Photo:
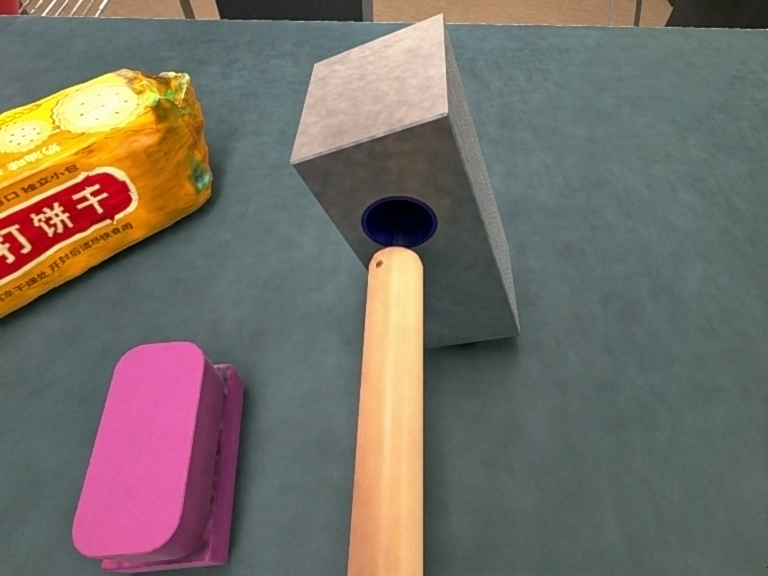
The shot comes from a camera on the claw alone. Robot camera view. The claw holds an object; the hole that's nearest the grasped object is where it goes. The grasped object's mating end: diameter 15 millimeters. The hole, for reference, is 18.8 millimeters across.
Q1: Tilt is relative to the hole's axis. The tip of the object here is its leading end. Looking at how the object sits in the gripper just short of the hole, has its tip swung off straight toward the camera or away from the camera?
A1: Its tip has swung 5° toward the camera.
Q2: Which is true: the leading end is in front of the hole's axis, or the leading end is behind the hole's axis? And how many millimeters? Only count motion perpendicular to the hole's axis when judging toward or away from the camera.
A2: behind, 5.3 mm
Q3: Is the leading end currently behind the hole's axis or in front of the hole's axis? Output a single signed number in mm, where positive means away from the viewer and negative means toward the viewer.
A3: 5.3
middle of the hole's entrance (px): (399, 224)
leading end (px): (396, 253)
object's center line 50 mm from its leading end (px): (390, 435)
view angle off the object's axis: 56°
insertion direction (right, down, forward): [0.05, -0.82, 0.57]
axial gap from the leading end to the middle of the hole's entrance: 6.4 mm
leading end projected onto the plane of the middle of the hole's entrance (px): (397, 236)
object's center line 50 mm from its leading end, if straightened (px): (389, 429)
